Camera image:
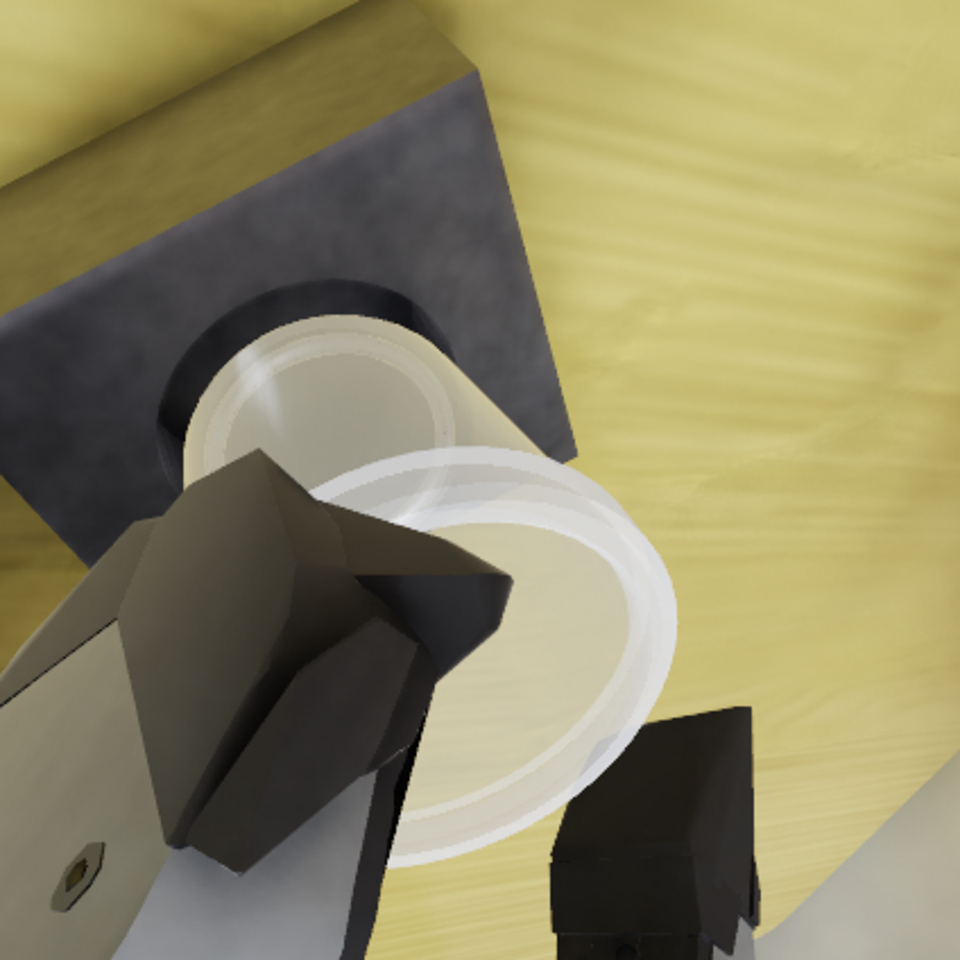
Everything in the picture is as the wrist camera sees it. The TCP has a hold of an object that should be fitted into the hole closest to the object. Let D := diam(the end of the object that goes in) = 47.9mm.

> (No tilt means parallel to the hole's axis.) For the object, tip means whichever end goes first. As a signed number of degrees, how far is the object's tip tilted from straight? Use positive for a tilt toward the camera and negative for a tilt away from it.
-8.4°
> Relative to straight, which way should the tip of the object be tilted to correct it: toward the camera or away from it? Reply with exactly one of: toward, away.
toward
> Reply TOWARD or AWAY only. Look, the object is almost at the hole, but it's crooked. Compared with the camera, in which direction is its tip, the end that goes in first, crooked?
AWAY
